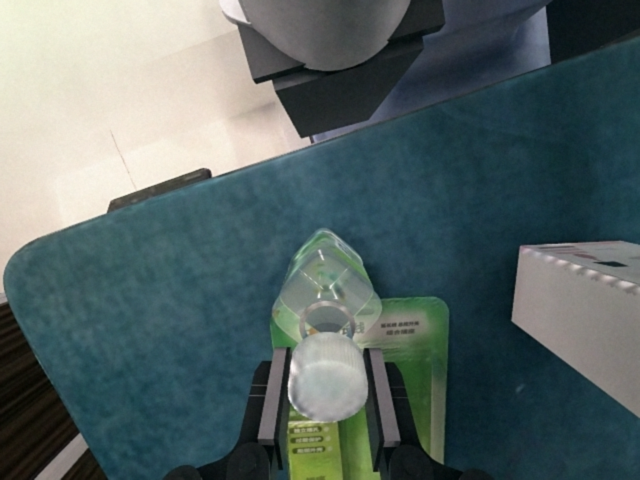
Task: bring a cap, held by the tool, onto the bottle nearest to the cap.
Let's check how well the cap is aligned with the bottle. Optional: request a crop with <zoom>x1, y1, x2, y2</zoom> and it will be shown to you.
<zoom>250, 260, 430, 440</zoom>
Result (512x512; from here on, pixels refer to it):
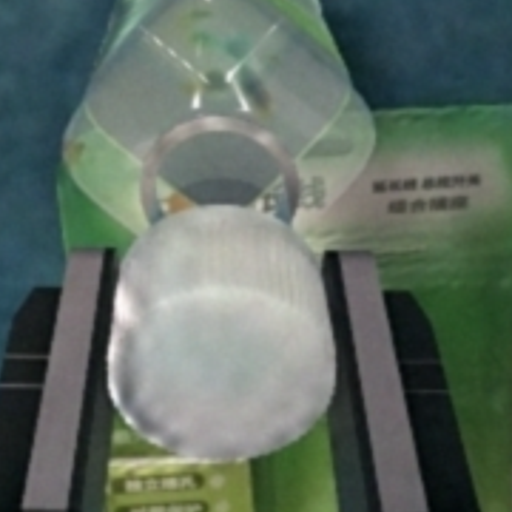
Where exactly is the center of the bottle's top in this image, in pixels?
[219, 191]
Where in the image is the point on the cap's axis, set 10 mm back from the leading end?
[220, 339]
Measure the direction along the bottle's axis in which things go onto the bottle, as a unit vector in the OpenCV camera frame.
[0.01, -0.20, 0.98]
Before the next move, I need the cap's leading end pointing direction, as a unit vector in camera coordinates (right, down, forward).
[0.01, -0.35, 0.94]
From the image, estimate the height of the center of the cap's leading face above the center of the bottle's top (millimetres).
36.5
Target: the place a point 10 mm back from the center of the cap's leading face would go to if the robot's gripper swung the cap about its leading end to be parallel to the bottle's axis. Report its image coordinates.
[220, 330]
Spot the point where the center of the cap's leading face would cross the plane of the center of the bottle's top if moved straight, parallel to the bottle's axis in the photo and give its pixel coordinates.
[217, 177]
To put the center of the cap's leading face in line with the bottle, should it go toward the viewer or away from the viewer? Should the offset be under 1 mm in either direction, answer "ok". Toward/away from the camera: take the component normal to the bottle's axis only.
away
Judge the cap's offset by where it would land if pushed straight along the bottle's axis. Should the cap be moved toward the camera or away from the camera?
away from the camera
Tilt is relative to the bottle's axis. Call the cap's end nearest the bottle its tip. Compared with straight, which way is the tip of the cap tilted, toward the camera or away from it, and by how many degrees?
Toward the camera, 8.7°
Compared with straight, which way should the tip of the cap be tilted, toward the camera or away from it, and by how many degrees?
Away from the camera, 8.7°
